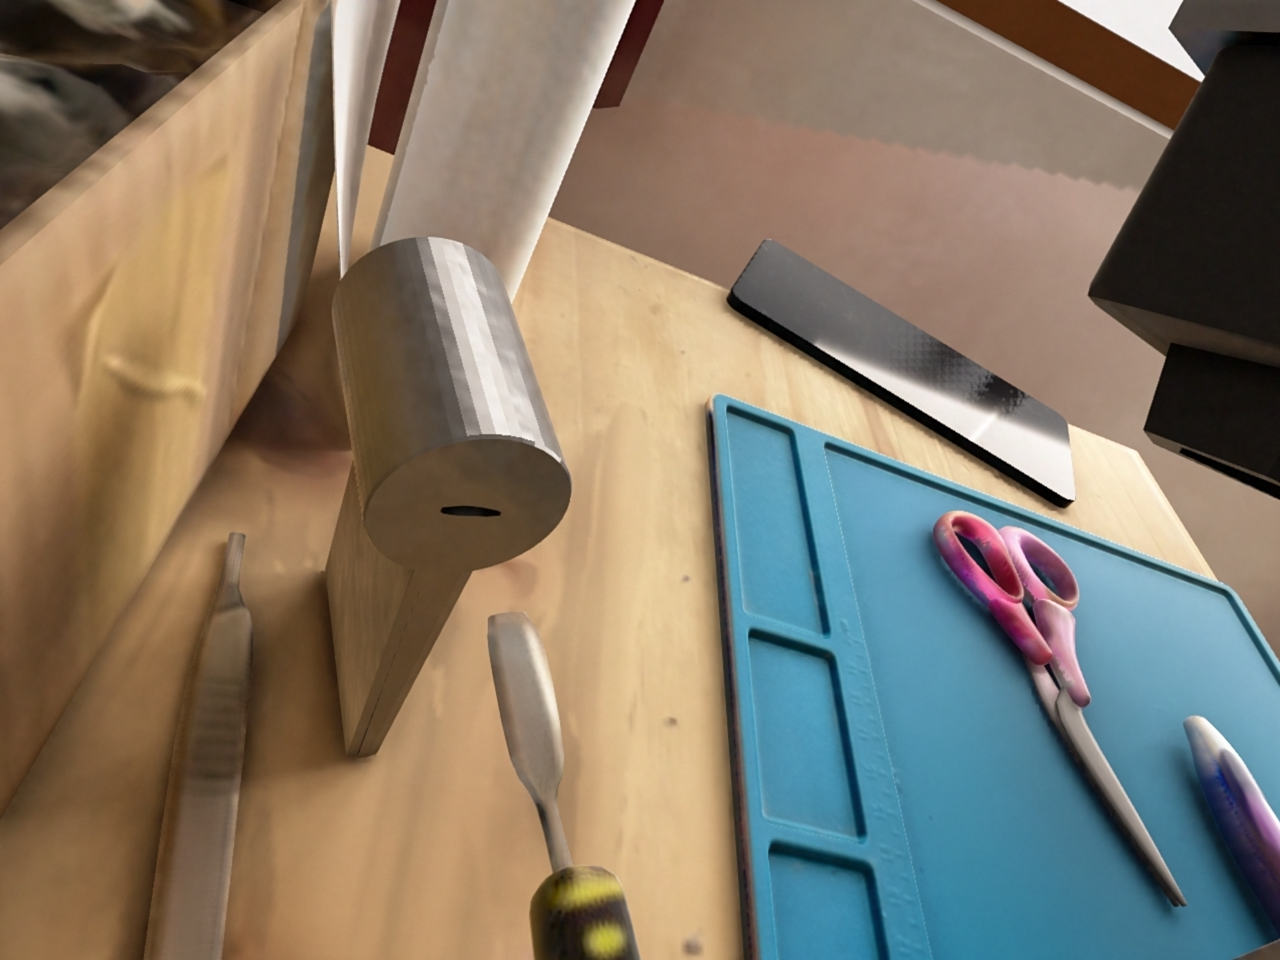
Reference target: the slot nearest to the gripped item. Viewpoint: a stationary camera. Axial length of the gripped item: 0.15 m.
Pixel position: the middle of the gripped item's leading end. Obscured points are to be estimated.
[507, 612]
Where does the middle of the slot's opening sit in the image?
[471, 511]
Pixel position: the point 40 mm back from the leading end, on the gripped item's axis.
[582, 916]
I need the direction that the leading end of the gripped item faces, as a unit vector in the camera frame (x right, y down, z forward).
[-0.29, -0.74, 0.60]
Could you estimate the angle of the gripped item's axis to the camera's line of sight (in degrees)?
58°
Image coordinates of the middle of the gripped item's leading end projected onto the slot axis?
[493, 596]
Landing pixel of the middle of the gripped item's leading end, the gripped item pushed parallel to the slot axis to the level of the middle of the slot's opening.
[486, 528]
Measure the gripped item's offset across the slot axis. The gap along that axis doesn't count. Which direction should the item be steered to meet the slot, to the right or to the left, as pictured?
It should be steered to the left.
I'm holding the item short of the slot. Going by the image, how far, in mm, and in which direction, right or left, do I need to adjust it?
1.3 mm, left
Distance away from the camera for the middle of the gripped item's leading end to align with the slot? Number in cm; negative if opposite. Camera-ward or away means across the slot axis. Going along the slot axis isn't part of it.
-0.47
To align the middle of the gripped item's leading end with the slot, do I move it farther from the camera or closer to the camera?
closer
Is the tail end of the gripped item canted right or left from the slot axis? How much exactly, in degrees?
0°
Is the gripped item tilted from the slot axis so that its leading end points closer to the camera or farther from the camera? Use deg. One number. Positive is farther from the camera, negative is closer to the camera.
0
